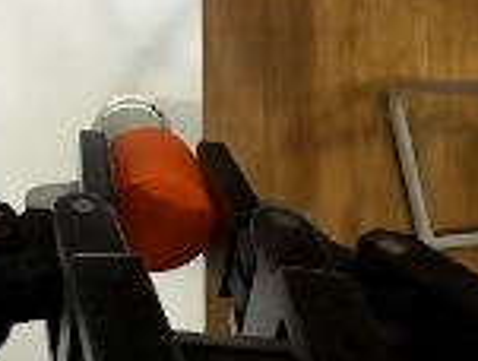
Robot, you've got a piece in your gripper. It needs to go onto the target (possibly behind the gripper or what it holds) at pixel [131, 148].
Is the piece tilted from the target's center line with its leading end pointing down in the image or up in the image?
Up
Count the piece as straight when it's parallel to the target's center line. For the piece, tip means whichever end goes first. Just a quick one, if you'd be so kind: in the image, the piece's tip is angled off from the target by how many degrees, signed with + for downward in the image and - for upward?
-20°
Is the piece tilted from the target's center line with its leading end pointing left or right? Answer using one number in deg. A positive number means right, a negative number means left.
-4
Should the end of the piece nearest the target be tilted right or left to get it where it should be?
right
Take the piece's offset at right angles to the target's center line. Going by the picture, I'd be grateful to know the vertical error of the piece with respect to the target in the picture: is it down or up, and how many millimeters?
Down, 5.5 mm
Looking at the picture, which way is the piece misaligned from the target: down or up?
Down
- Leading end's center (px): (145, 173)
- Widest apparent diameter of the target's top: 84 px
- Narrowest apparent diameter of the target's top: 81 px
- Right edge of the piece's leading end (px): (196, 172)
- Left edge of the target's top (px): (90, 147)
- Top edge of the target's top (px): (131, 106)
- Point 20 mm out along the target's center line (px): (132, 156)
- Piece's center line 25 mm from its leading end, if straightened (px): (149, 189)
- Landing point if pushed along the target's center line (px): (144, 167)
